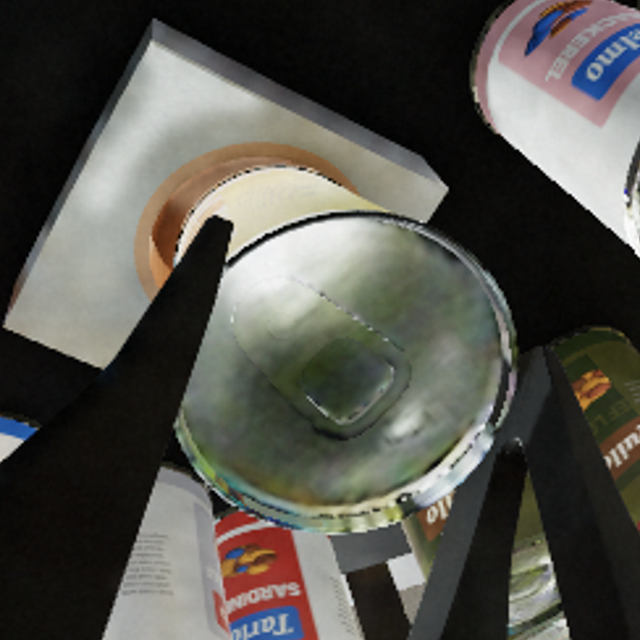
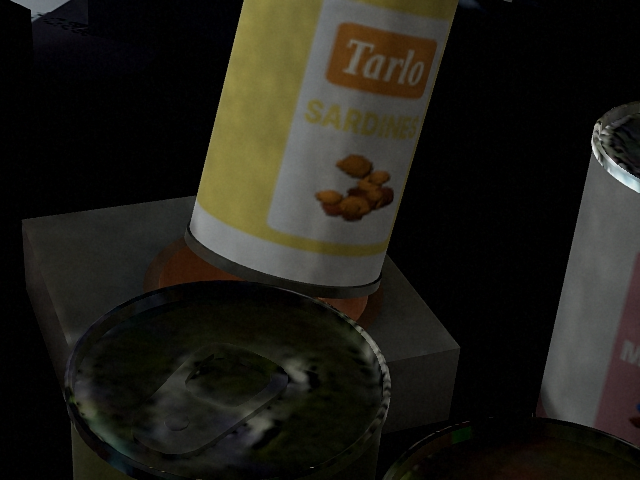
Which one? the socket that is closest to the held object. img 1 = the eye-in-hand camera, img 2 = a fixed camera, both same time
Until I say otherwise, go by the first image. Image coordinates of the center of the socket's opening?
(254, 252)
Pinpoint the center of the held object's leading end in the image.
(277, 266)
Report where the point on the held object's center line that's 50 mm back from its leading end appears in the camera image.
(309, 318)
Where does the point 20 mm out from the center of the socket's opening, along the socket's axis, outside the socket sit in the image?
(265, 292)
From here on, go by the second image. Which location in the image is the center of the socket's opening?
(264, 285)
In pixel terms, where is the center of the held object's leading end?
(282, 258)
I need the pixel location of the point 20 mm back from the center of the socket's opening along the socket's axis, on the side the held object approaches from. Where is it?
(267, 222)
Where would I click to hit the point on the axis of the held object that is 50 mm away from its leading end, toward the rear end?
(330, 76)
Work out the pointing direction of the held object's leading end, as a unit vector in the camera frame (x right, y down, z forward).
[-0.25, 0.93, 0.27]
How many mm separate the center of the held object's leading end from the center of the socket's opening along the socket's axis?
10 mm
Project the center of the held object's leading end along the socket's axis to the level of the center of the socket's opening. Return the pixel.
(280, 289)
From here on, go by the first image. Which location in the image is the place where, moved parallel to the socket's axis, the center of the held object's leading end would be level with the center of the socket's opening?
(271, 246)
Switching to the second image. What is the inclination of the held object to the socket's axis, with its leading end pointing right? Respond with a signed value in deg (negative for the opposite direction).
-10.6
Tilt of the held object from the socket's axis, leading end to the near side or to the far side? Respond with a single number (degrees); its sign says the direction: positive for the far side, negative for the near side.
-16.0
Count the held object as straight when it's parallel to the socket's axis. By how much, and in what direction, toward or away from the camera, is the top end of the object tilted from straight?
16.0° away from the camera
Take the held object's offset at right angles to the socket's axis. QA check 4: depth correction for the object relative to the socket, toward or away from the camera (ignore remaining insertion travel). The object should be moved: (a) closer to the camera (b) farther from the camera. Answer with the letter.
b
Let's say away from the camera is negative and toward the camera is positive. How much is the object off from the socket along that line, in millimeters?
+2 mm
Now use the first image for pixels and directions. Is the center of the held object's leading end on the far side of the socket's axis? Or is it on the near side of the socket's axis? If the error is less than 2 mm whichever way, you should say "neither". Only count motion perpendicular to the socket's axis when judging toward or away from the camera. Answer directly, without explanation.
neither
